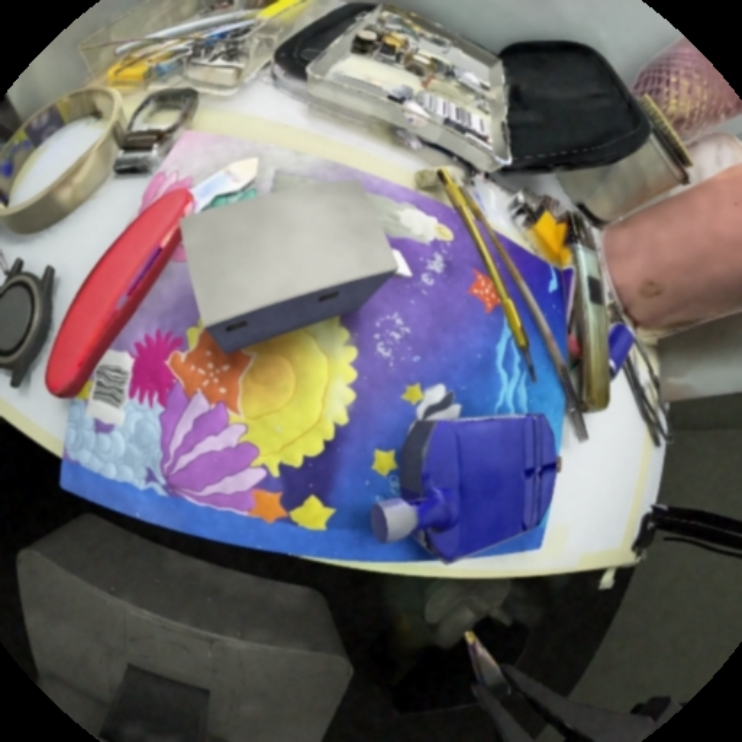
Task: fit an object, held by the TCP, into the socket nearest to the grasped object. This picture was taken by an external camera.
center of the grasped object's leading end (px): [469, 635]
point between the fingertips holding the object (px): [487, 674]
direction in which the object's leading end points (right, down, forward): [-0.38, -0.88, -0.27]
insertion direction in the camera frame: [-0.36, -0.93, -0.01]

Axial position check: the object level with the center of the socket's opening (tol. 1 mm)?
no
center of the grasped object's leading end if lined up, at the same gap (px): [459, 624]
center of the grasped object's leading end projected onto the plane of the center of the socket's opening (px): [332, 287]

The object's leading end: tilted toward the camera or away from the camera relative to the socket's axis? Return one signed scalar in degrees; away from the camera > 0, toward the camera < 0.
-15

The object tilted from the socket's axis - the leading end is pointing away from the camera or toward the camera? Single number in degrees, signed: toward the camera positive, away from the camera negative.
15

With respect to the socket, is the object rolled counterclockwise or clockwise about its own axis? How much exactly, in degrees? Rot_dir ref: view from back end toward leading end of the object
Unclear from this view: probably between 0° and 50° counterclockwise. I'd look again from closer, or from another side.

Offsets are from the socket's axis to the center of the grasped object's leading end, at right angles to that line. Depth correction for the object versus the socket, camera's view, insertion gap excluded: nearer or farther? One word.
farther

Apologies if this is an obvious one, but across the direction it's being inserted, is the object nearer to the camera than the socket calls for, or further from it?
nearer

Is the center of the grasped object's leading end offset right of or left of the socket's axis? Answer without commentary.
right

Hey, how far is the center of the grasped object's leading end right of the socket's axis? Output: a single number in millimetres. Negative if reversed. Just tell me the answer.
1.6

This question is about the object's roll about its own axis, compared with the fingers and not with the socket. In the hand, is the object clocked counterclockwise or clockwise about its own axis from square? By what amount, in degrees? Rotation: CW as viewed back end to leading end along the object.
Hard to tell from this view: somewhere between 14° clockwise and 36° counterclockwise. I'd look again from closer, or from another side.

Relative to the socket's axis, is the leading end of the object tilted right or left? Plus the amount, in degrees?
left, 3°
